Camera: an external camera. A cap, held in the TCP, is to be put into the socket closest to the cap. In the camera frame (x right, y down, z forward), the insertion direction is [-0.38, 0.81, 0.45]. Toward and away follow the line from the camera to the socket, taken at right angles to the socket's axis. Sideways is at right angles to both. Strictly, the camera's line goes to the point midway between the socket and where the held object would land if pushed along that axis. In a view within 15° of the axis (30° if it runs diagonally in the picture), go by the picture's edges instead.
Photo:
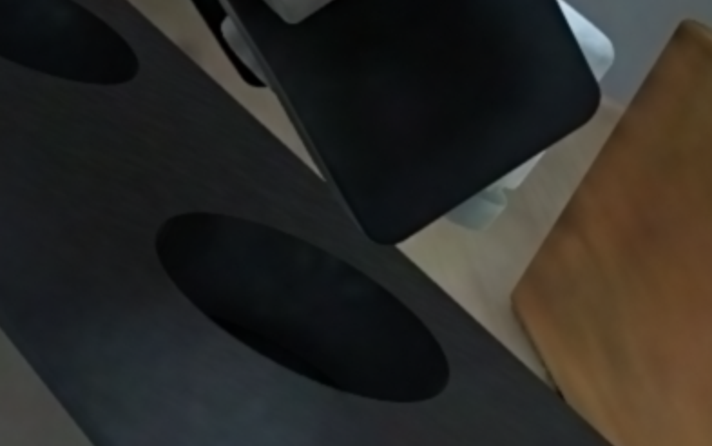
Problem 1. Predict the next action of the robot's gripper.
Swing the cap's rear end 10° left and 9° closer to the camera, pivoting on its leading end. Move the cap 3.9 mm right and 3.1 mm farther from the camera. Then push it straight in.
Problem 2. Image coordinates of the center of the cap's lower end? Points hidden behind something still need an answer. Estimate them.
(351, 126)
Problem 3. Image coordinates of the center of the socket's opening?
(302, 302)
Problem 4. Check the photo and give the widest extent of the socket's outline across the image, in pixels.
328 px
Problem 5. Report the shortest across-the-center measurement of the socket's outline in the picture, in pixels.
122 px
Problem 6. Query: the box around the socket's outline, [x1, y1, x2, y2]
[156, 212, 449, 402]
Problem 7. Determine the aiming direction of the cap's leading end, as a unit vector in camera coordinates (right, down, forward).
[-0.57, 0.75, 0.33]
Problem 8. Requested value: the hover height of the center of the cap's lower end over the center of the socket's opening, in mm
18.6 mm
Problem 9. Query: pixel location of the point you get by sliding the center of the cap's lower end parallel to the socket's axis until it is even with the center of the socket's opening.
(260, 293)
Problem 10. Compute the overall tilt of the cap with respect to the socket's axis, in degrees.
13°
